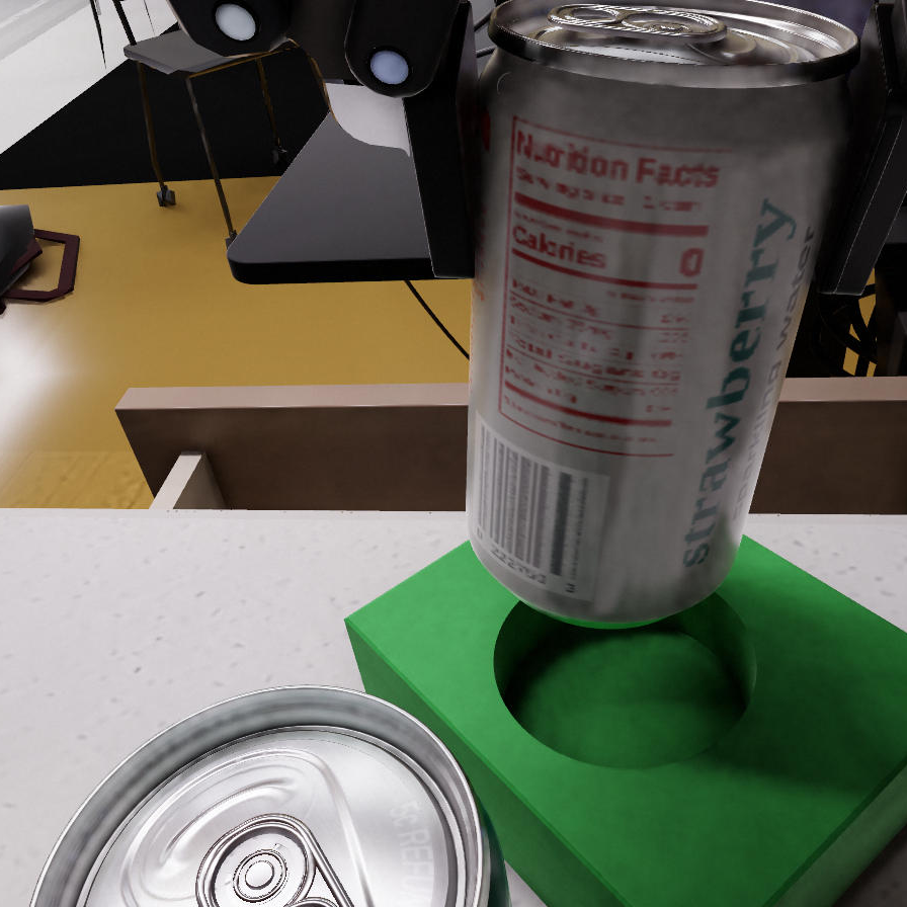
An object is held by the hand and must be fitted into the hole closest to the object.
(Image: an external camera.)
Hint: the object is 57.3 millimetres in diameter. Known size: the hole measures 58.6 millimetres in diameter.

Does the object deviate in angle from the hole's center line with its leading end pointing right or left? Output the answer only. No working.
left

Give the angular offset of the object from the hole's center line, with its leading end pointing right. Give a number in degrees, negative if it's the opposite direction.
-7

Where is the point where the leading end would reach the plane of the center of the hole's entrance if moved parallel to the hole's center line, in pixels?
(598, 624)

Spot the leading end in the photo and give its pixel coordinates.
(596, 553)

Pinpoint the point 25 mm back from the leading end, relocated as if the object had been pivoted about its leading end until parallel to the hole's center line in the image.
(593, 464)

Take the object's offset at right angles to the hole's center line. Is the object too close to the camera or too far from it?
Too far

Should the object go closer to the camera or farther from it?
Closer

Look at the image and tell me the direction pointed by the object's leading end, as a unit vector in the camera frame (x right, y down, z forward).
[-0.03, 0.79, 0.61]

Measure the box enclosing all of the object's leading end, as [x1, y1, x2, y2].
[488, 487, 705, 632]

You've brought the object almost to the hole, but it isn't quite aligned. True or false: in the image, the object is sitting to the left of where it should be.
True

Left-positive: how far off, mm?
5.4 mm

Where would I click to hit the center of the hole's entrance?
(622, 654)

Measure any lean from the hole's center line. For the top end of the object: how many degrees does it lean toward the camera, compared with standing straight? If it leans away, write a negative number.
-4°

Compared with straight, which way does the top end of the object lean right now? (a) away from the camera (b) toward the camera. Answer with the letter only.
a

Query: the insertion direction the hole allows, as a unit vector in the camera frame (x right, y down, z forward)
[0.10, 0.75, 0.65]

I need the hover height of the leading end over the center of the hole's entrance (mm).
23.4

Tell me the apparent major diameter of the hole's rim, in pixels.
263

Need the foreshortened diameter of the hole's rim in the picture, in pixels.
206
